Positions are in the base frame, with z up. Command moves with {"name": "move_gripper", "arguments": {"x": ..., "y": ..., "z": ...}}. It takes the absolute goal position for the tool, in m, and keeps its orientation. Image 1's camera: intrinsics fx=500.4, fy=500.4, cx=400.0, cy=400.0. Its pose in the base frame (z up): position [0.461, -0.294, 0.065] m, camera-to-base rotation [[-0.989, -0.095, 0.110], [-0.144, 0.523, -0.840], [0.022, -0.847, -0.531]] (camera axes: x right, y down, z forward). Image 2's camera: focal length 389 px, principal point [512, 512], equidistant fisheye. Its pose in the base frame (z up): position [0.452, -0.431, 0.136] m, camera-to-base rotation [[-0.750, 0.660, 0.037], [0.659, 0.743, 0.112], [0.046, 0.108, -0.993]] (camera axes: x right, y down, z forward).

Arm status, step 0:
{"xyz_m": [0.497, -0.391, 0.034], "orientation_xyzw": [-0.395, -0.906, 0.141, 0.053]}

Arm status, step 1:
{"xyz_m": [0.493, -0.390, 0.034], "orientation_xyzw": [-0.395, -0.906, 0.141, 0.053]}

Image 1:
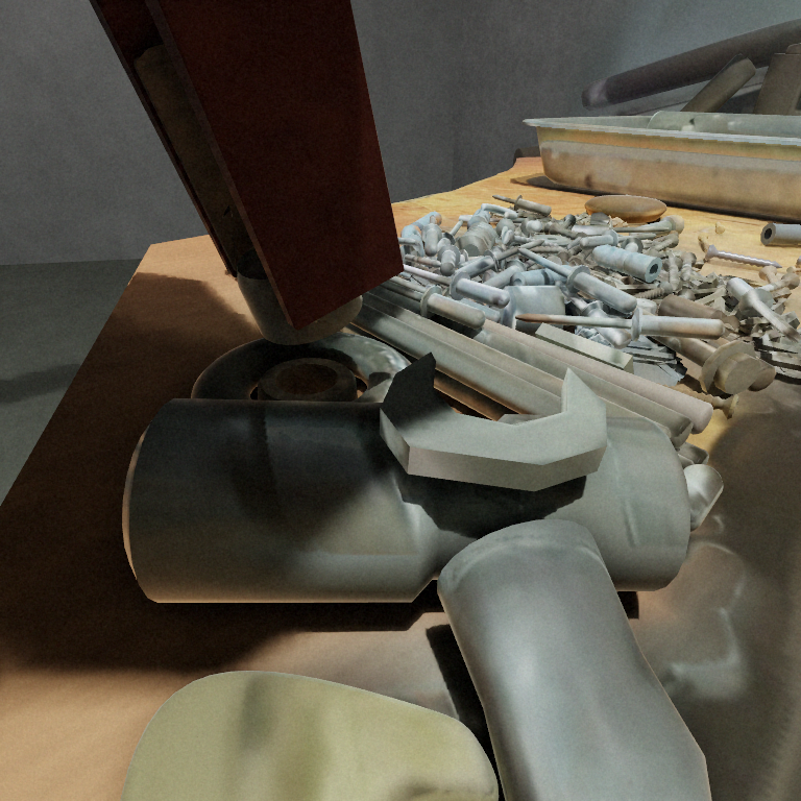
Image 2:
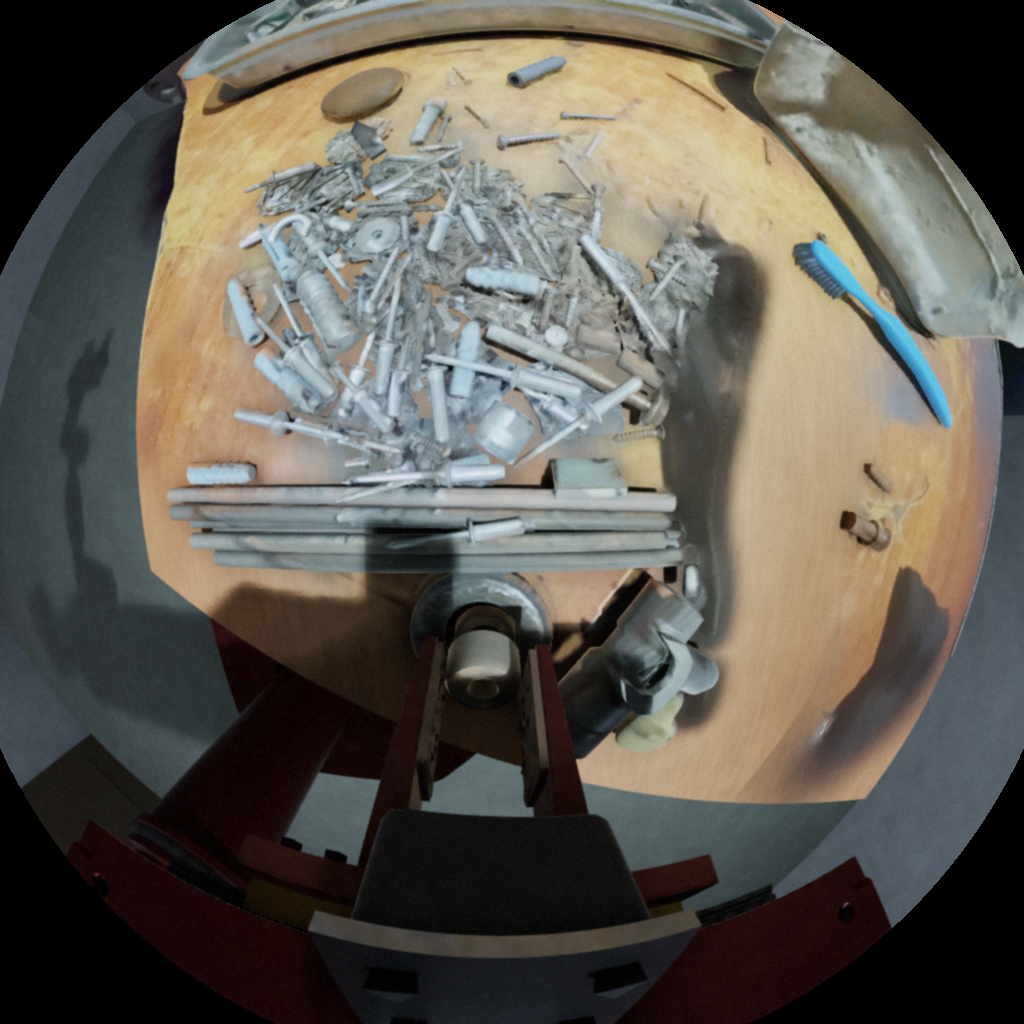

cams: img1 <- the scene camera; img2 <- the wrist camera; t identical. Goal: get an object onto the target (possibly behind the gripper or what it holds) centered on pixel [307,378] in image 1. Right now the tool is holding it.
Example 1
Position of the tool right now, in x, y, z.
[0.493, -0.390, 0.034]
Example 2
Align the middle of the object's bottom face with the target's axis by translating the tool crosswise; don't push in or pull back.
{"name": "move_gripper", "arguments": {"x": 0.494, "y": -0.388, "z": 0.034}}
